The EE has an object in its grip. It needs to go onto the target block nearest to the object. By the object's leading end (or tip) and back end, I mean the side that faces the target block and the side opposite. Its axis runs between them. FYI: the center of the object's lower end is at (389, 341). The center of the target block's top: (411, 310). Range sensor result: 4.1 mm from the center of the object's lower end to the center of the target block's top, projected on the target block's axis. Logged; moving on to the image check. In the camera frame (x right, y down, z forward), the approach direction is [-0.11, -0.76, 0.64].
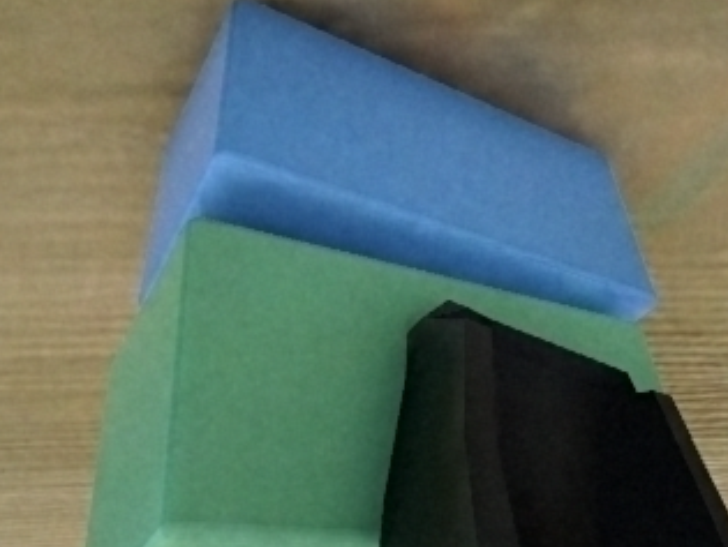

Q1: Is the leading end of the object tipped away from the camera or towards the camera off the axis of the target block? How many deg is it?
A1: 3 deg towards

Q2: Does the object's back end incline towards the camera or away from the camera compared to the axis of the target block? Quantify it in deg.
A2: 3 deg away

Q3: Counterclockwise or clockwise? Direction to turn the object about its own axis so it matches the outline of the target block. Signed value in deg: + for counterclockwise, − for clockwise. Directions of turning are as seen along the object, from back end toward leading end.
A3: -1

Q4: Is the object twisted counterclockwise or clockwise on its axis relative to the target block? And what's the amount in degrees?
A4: 1 deg counterclockwise

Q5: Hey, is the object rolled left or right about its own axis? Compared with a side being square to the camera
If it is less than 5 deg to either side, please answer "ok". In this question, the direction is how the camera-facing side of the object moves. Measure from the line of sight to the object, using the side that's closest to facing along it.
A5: Right

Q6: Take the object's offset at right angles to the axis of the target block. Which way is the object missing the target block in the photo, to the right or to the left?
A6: It's missing it to the left.

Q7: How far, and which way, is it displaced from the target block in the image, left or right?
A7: 3.1 mm left

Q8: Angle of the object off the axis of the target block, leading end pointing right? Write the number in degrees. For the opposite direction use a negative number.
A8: -2

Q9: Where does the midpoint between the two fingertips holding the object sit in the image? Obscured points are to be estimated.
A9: (434, 418)

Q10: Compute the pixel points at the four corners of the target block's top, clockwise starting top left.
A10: (216, 153), (665, 303), (531, 405), (129, 317)

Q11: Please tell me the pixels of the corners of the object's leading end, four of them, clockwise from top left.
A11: (187, 209), (642, 320), (509, 420), (109, 363)

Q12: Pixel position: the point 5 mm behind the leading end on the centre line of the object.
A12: (393, 377)

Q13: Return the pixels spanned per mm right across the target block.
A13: 8.0

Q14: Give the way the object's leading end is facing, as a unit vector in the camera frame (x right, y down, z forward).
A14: [-0.14, -0.78, 0.60]

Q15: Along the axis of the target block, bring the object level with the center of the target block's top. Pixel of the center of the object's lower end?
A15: (387, 313)

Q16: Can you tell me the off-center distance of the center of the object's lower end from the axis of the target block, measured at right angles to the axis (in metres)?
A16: 0.0031
